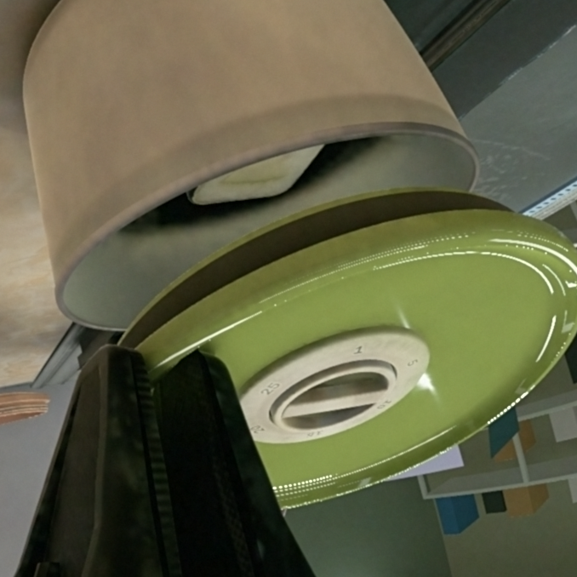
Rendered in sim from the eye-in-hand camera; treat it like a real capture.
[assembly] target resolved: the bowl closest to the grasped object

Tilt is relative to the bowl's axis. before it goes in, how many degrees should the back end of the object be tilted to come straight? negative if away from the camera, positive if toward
-24.6°
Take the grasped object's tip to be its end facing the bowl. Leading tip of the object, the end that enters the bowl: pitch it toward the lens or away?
Toward the lens
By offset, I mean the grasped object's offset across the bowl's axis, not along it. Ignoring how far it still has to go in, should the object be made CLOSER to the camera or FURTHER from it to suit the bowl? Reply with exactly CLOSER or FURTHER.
FURTHER
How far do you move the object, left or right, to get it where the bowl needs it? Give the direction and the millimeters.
5.0 mm left
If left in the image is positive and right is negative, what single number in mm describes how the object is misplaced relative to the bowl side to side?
-5.0 mm
